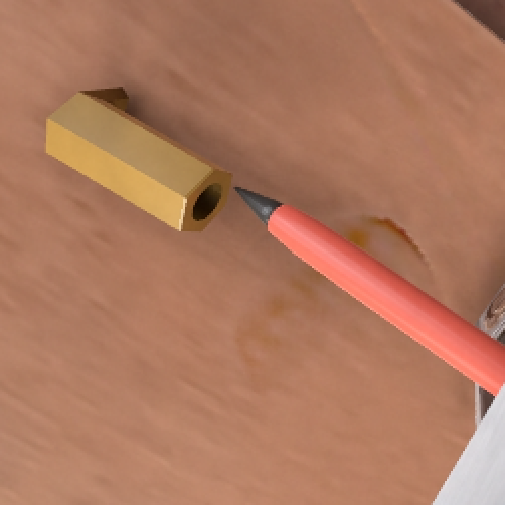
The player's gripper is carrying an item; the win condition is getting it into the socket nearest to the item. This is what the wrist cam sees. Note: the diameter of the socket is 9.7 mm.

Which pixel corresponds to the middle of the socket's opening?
(207, 202)
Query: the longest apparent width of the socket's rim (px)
44 px
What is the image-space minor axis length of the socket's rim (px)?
20 px
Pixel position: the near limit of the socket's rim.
(198, 197)
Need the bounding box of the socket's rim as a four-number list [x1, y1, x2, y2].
[192, 183, 222, 221]
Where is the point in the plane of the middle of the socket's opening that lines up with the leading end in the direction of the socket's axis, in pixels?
(224, 181)
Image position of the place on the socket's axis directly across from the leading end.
(218, 208)
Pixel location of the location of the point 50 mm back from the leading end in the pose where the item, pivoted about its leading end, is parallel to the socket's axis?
(424, 296)
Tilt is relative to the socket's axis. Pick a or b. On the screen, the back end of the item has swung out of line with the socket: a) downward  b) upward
a
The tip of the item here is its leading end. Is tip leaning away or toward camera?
away
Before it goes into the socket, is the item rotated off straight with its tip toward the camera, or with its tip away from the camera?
It's rotated with its tip away from the camera.
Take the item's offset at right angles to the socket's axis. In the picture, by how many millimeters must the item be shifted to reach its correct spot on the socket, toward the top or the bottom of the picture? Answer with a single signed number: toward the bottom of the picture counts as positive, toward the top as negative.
+5.9 mm
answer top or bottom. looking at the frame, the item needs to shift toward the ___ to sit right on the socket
bottom
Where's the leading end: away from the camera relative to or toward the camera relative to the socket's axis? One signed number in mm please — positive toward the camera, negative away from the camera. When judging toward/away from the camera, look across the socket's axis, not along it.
-1.2
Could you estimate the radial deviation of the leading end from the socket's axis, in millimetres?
6.0 mm
